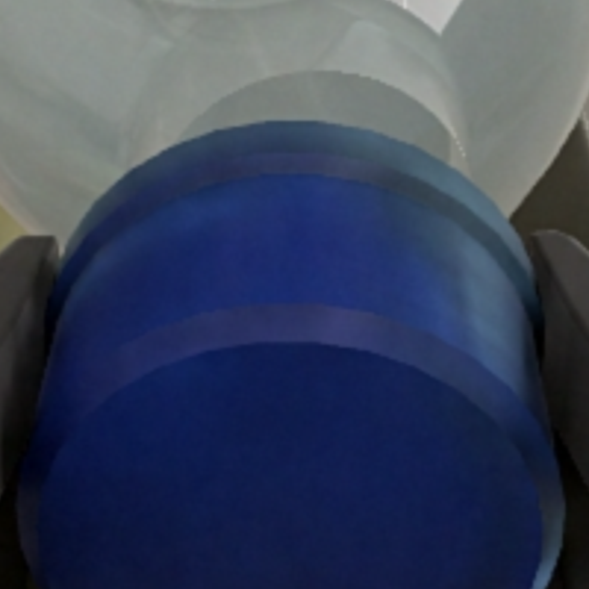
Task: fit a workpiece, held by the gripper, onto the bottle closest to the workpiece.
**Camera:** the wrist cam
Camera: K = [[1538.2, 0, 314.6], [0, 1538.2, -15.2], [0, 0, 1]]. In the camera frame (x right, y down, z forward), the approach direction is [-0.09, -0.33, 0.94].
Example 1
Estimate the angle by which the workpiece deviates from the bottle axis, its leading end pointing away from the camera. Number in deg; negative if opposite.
-5
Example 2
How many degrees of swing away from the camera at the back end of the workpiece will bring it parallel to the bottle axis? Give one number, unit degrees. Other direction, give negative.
-5
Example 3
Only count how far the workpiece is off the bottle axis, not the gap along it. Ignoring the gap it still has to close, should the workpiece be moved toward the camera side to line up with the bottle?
Yes
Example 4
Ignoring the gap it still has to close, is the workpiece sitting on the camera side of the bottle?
No
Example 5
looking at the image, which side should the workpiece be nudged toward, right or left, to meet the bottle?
right
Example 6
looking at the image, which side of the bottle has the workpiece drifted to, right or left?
left
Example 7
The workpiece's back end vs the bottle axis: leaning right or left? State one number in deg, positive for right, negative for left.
-7
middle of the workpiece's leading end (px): [295, 333]
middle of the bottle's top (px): [313, 224]
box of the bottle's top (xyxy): [144, 70, 476, 368]
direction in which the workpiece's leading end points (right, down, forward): [0.01, -0.43, 0.90]
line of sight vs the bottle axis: 29°
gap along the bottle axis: 11 mm
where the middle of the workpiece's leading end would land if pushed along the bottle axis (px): [284, 257]
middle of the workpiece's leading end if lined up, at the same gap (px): [327, 298]
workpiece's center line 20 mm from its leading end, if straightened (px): [323, 514]
